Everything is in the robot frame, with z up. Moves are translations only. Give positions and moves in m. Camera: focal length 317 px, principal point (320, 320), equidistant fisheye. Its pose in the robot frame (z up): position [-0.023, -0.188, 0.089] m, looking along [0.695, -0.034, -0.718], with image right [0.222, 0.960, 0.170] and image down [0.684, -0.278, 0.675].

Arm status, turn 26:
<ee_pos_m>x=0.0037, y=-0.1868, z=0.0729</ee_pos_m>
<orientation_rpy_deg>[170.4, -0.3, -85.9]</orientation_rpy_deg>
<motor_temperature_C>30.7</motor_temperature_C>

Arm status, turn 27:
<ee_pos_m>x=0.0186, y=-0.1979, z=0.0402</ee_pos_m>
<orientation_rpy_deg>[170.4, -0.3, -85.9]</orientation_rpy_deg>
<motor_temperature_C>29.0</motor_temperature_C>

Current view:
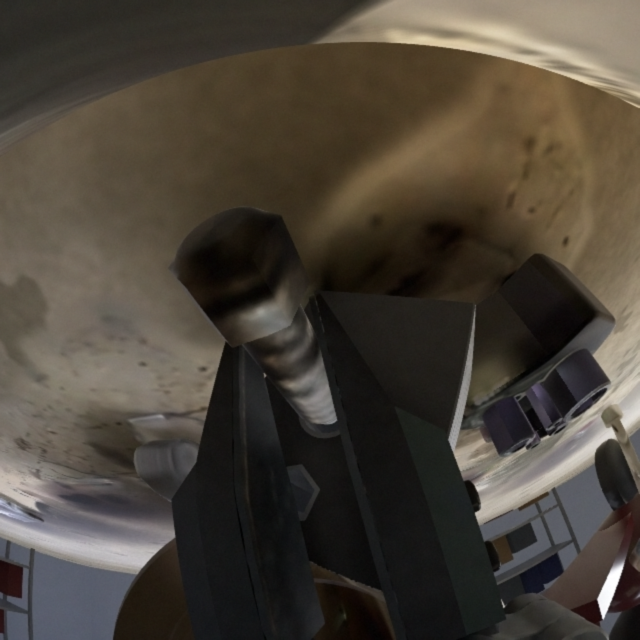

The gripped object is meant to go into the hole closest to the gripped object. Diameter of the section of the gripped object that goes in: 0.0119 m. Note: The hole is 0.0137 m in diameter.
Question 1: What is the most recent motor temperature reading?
29.0 C
